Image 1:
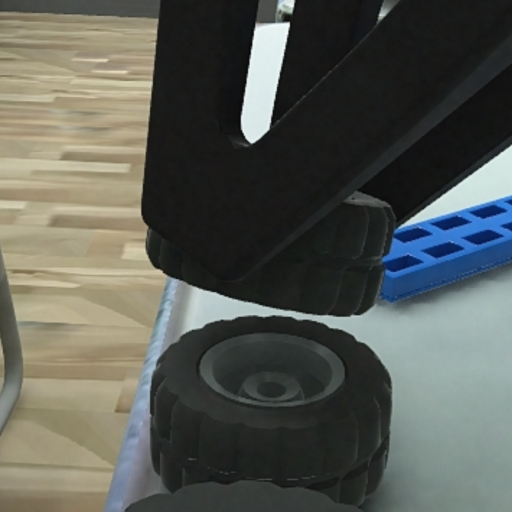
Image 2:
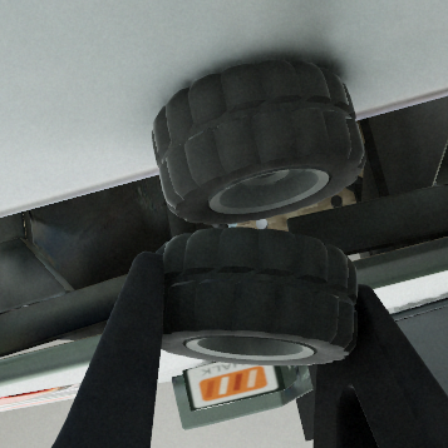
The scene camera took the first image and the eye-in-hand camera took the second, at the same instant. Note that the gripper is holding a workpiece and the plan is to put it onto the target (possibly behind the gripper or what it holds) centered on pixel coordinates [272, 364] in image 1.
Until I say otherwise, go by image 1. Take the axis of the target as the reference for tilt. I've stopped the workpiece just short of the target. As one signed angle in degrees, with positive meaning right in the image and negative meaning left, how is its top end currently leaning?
10.5°

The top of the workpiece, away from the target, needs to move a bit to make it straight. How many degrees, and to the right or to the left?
10.5° to the left

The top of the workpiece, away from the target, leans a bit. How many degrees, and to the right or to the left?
10.5° to the right

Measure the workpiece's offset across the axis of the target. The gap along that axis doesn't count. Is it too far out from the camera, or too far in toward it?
Too far out from the camera, 4.5 mm.

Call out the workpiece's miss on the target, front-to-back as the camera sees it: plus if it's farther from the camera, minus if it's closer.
+4.5 mm

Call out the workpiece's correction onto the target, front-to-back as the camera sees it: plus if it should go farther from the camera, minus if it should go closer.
-4.5 mm

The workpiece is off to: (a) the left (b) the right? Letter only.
a

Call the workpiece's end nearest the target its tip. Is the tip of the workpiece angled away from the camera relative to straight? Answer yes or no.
no

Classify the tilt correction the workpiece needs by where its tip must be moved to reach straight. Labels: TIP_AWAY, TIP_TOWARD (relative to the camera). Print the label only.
TIP_AWAY
